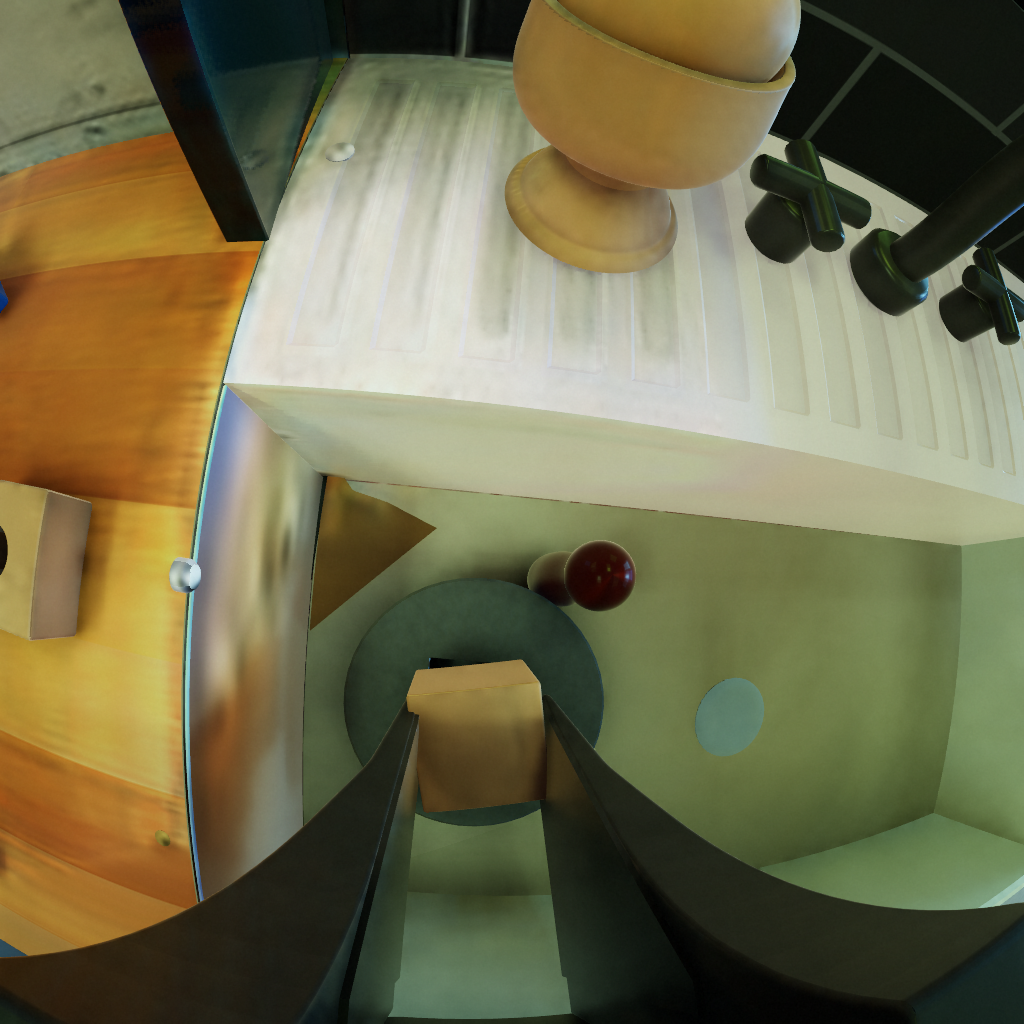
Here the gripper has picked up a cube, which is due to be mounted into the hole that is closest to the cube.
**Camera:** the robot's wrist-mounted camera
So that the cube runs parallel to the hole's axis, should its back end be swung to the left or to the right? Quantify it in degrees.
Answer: 1° right
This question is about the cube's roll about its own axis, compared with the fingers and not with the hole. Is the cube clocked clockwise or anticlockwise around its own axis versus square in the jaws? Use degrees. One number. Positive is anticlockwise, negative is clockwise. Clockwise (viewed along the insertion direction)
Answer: 9
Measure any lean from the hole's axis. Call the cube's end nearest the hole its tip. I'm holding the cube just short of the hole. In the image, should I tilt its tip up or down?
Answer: Down
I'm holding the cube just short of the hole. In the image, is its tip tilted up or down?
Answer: Up
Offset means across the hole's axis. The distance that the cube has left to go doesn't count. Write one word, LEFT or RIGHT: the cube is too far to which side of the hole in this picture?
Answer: LEFT
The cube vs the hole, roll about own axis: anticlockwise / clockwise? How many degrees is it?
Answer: 11° anticlockwise
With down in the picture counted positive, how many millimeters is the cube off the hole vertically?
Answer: -1.6 mm
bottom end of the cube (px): [475, 715]
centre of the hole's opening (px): [475, 709]
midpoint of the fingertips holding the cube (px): [475, 701]
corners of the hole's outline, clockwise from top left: [429, 657], [529, 665], [520, 757], [422, 751]
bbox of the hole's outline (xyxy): [422, 657, 529, 757]
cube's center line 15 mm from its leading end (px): [477, 731]
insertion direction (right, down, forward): [-0.12, 0.14, 0.98]
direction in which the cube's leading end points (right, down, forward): [-0.11, 0.11, 0.99]
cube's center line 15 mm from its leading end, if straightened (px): [478, 729]
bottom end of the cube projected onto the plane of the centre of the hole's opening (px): [472, 704]
